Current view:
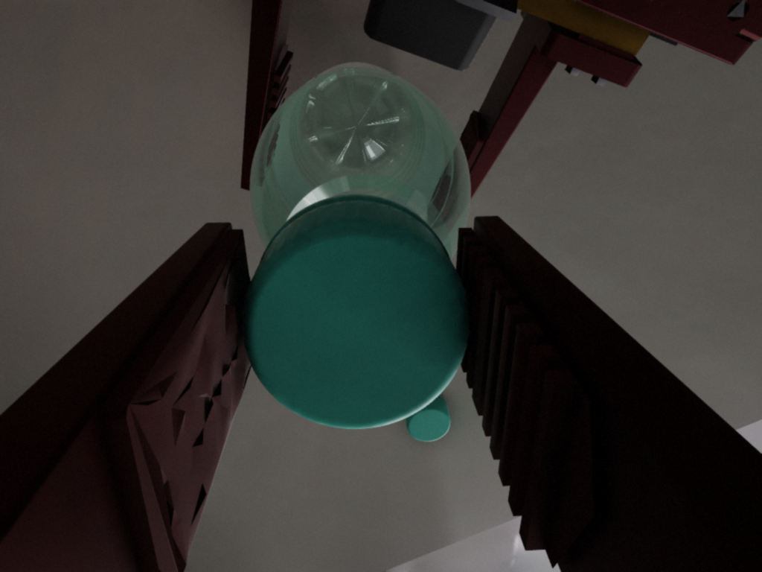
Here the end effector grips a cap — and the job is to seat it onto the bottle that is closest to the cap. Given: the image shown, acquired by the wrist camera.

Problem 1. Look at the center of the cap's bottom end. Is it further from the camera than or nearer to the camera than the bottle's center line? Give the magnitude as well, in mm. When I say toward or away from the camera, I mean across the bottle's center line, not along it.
0.3 mm further
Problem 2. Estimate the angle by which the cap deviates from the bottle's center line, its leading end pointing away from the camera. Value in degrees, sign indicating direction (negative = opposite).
5
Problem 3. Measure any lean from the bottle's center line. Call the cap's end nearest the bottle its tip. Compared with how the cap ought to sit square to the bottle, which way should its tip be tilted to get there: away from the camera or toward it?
Toward it
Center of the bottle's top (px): (365, 261)
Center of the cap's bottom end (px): (356, 292)
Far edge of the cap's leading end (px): (360, 377)
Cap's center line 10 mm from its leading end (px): (357, 315)
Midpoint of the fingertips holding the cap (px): (356, 285)
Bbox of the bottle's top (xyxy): [277, 174, 451, 336]
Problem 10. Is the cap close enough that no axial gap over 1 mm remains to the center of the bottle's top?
No
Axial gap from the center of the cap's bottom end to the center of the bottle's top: 12.4 mm
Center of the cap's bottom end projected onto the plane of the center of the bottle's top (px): (356, 263)
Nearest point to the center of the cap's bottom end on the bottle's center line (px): (367, 290)
